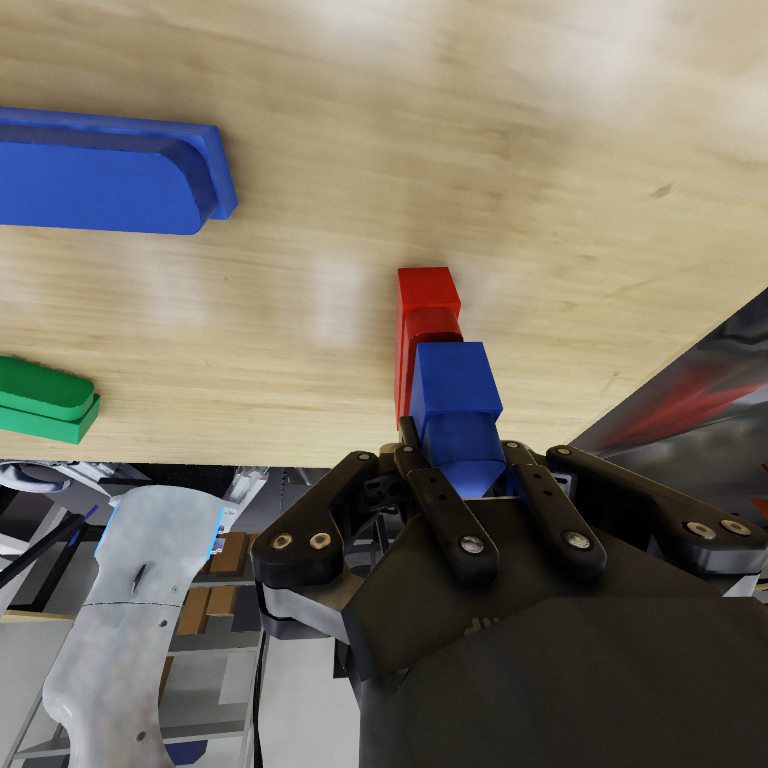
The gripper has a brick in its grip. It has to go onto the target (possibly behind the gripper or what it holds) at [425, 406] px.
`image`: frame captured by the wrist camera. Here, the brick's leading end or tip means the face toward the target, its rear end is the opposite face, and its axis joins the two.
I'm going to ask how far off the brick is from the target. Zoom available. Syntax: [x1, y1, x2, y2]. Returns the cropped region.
[330, 250, 590, 510]
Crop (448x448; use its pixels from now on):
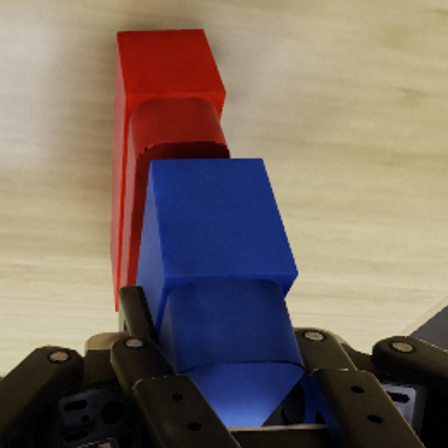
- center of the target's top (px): (165, 269)
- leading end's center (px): (177, 280)
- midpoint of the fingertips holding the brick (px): (188, 314)
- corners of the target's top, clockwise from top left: (136, 142), (237, 138), (182, 346), (121, 348)
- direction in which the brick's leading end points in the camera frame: [-0.02, -0.79, 0.61]
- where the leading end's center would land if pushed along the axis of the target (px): (176, 272)

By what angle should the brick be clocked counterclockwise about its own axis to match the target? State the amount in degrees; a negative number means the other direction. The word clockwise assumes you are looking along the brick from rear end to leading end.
0.1

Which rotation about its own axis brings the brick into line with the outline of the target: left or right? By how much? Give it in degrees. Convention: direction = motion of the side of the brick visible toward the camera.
left, 0.1 degrees

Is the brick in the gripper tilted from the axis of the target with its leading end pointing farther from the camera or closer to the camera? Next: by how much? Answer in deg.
closer, 2.3 degrees

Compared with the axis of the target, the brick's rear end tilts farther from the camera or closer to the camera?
farther

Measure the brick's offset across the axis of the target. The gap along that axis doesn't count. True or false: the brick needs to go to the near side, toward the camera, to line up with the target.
True

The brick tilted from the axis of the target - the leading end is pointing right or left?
right

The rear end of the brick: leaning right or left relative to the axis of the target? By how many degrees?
left, 1.8 degrees
